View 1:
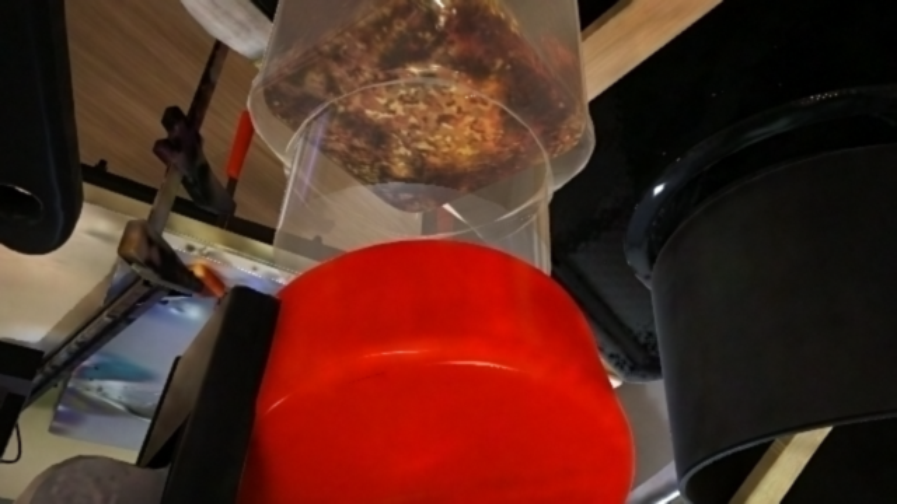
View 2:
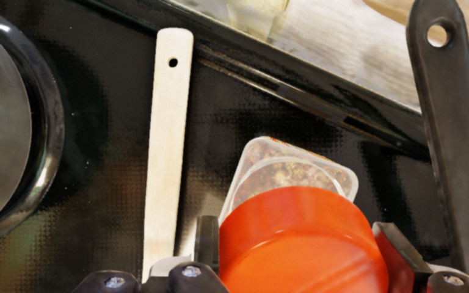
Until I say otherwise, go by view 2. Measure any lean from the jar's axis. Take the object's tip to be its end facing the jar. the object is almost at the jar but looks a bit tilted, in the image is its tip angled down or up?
its tip is angled up.
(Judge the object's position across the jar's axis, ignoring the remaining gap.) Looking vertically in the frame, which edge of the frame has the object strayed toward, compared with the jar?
The bottom edge
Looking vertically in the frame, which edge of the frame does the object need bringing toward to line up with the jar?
The top edge
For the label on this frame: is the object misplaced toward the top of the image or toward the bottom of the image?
Bottom
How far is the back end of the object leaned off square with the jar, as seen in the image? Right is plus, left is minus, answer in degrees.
5.0°
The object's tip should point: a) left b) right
b
